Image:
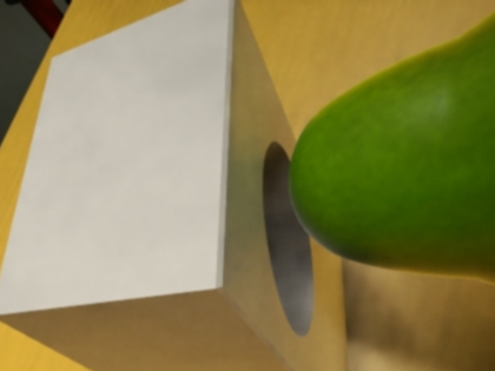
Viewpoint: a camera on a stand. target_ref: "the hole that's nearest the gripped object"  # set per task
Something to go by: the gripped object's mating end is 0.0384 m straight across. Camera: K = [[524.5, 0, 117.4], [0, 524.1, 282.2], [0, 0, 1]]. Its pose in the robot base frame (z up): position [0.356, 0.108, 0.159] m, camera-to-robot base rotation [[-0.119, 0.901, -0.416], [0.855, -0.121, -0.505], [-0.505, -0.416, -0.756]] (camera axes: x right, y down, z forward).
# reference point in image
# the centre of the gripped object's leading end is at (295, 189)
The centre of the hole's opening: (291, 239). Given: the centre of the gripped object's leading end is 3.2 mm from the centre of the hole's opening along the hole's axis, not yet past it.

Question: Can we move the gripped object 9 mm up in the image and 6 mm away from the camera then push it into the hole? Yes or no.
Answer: No. That move goes the wrong way. Tilt the gripped object's tail end 2.8 deg up in the image and 5.1 deg away from the camera, pivoting on its leading end. Shift the gripped object 9 mm down in the image and 6 mm away from the camera. Then push it straight in.

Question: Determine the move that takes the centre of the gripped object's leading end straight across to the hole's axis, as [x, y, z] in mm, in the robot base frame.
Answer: [4.9, 0.0, -9.8]

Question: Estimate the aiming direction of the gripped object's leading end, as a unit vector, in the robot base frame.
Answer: [-0.09, -0.99, -0.05]

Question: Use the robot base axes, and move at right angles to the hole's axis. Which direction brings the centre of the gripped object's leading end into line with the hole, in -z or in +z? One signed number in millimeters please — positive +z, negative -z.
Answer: -10

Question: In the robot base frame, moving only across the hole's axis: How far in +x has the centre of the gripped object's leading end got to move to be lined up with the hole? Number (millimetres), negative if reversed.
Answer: 5

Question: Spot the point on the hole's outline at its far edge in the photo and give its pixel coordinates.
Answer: (308, 232)

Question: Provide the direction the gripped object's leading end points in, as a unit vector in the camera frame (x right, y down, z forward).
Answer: [-0.82, 0.06, 0.57]

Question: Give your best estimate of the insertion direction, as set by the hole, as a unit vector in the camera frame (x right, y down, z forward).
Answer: [-0.85, 0.12, 0.50]

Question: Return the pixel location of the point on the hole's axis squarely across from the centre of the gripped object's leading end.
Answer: (308, 236)

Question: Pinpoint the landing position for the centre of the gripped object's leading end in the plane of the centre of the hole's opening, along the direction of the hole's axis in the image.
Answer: (278, 192)
